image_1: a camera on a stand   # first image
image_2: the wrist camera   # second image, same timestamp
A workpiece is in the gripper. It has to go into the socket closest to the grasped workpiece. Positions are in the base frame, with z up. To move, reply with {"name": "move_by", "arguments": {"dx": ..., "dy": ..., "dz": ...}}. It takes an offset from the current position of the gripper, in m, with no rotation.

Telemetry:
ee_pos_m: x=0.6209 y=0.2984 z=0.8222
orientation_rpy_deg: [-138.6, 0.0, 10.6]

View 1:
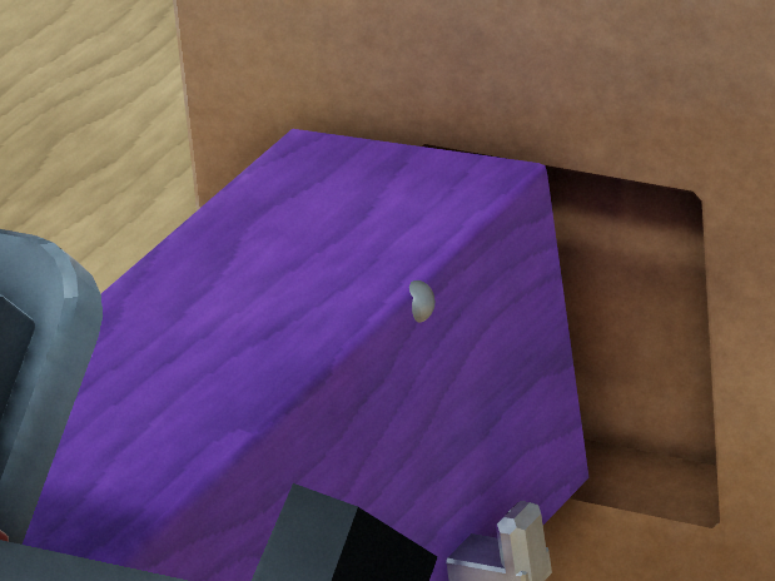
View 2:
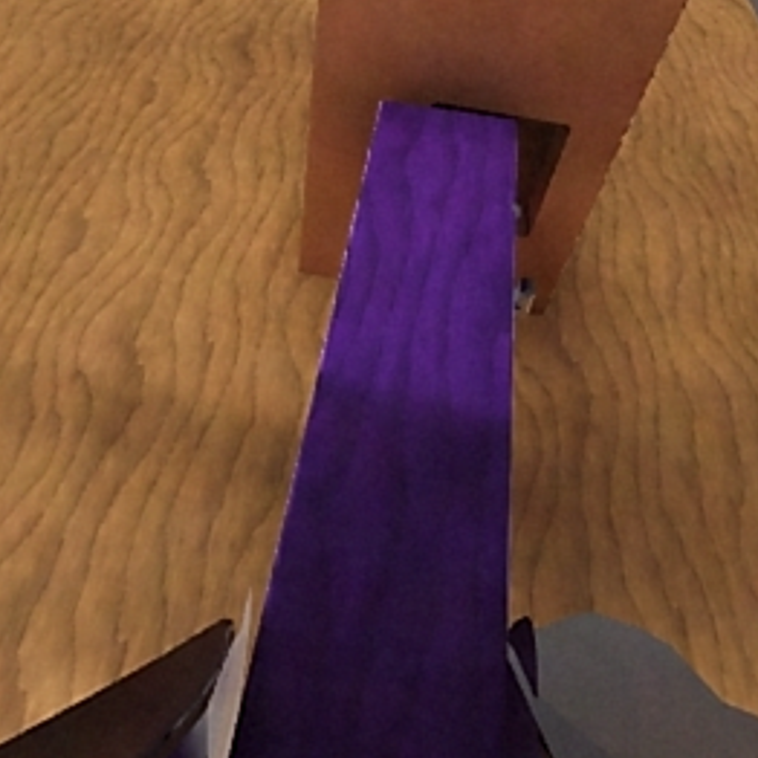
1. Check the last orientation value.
[-138.6, 0.0, 10.6]

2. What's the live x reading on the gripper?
0.6209 m
